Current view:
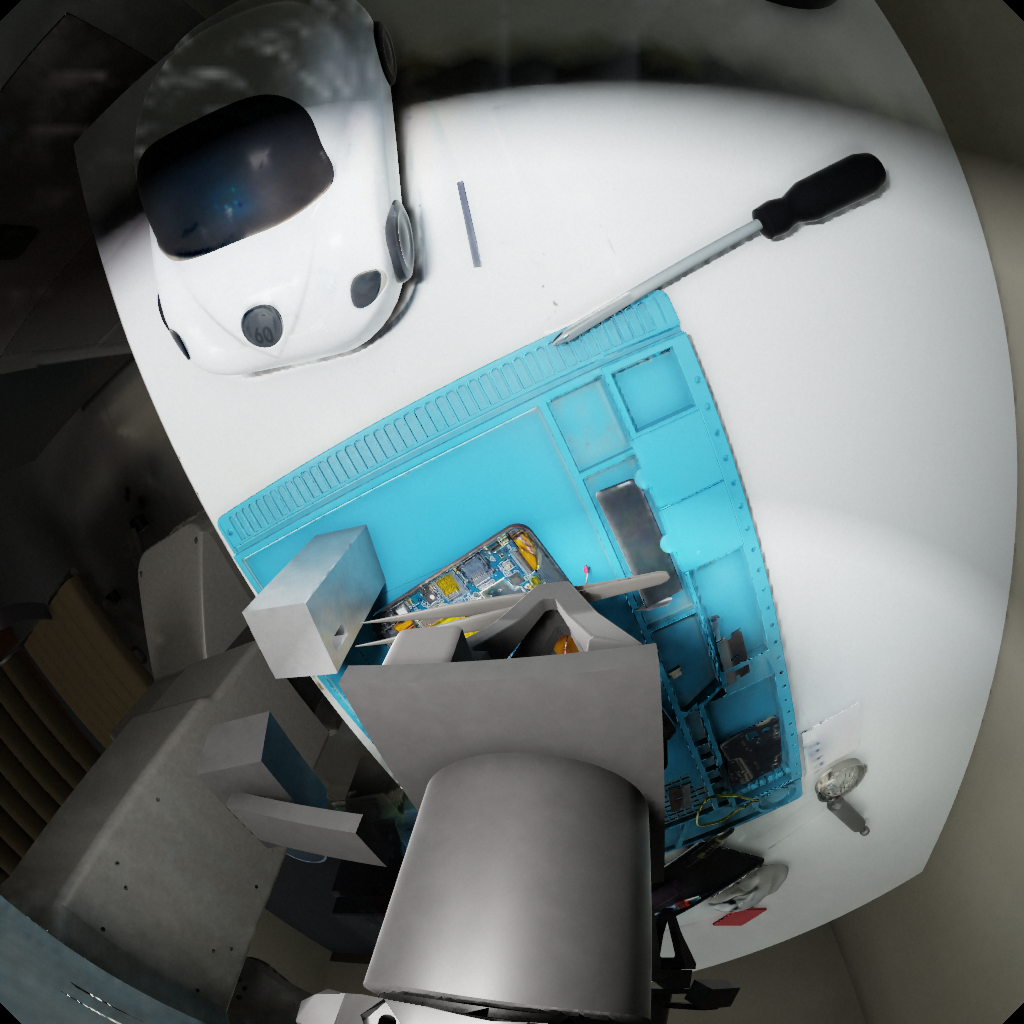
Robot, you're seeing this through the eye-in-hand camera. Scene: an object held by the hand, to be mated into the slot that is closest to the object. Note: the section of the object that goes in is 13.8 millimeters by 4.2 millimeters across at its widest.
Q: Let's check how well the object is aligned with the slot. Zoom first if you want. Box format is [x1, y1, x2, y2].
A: [310, 550, 490, 730]
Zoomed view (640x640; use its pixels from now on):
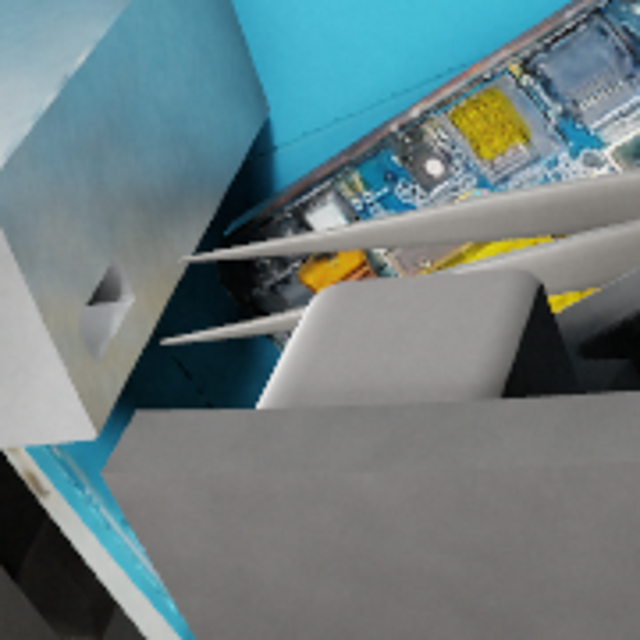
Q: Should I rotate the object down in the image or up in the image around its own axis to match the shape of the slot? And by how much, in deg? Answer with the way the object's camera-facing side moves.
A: 17 degrees up
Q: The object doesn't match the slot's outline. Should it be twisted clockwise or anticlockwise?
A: clockwise
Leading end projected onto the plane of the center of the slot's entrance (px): (90, 311)
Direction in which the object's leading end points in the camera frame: [-0.98, 0.21, 0.07]
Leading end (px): (169, 300)
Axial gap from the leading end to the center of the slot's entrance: 11 mm
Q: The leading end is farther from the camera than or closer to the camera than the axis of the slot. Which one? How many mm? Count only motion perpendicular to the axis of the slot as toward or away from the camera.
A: 5 mm closer
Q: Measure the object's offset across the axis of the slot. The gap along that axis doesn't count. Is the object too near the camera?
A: Yes
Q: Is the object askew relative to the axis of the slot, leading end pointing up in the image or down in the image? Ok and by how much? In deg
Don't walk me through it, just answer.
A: 1 degree down
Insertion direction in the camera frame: [-0.98, 0.20, 0.10]
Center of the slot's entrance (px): (106, 309)
